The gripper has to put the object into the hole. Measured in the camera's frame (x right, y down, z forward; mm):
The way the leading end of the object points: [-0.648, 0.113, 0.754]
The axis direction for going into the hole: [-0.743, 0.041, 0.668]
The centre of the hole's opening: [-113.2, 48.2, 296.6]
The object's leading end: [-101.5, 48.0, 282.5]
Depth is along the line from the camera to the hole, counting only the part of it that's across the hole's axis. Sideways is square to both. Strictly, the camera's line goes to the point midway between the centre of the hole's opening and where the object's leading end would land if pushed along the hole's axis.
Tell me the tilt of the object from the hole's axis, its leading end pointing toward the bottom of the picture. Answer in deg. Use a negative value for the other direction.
2.2

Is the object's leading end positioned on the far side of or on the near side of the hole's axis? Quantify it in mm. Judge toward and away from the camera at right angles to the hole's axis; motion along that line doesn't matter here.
Near side, 2.5 mm

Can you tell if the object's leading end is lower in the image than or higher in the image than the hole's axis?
Lower

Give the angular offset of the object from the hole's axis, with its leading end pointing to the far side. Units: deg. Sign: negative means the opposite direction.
8.1
